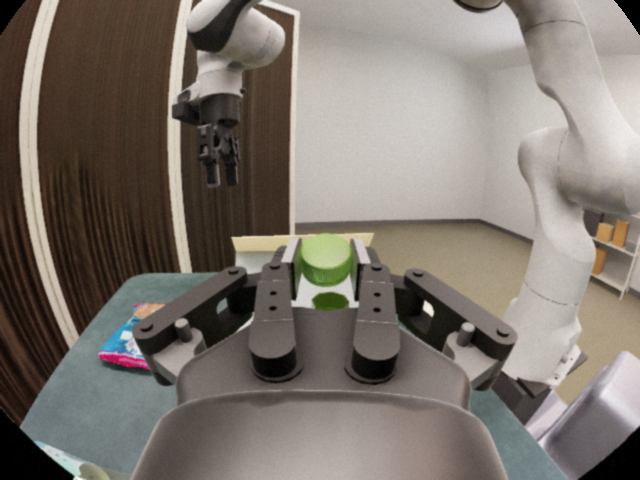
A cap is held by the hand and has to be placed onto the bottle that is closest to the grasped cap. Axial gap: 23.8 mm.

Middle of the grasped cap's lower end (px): (325, 267)
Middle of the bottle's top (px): (330, 300)
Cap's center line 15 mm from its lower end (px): (325, 250)
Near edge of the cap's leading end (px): (325, 287)
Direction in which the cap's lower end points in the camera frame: [0.01, 0.73, 0.68]
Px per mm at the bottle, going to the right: 1.5
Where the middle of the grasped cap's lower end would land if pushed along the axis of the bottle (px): (324, 300)
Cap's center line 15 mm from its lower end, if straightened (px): (326, 244)

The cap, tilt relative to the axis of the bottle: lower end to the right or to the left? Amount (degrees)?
Right, 1 deg

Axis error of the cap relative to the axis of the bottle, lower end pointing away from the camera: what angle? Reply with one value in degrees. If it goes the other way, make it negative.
25

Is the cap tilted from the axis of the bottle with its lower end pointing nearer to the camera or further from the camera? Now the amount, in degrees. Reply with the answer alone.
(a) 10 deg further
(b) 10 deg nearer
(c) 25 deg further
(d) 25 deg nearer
c

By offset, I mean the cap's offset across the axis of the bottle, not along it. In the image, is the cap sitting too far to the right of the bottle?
No
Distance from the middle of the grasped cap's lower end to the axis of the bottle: 3.8 mm
